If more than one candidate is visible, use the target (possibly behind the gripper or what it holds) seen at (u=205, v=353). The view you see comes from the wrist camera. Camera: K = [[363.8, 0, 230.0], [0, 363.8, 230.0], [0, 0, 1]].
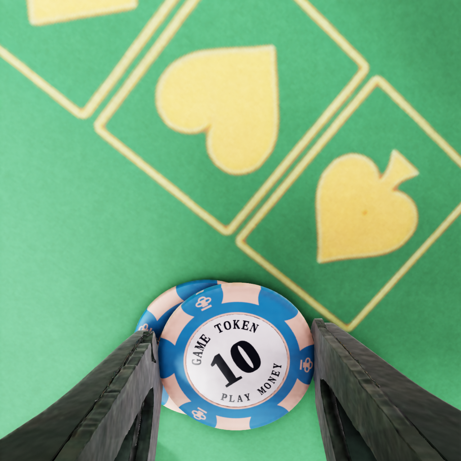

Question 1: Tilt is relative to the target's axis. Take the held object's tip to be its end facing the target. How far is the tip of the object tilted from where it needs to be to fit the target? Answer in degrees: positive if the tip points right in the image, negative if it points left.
+4°

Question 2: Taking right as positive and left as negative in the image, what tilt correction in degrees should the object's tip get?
-4°

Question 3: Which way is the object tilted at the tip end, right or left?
Right

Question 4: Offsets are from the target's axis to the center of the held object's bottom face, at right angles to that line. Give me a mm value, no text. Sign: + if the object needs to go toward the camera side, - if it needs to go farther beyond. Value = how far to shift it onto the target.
-1.5

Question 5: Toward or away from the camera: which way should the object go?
Away from the camera

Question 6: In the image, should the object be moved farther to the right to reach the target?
No
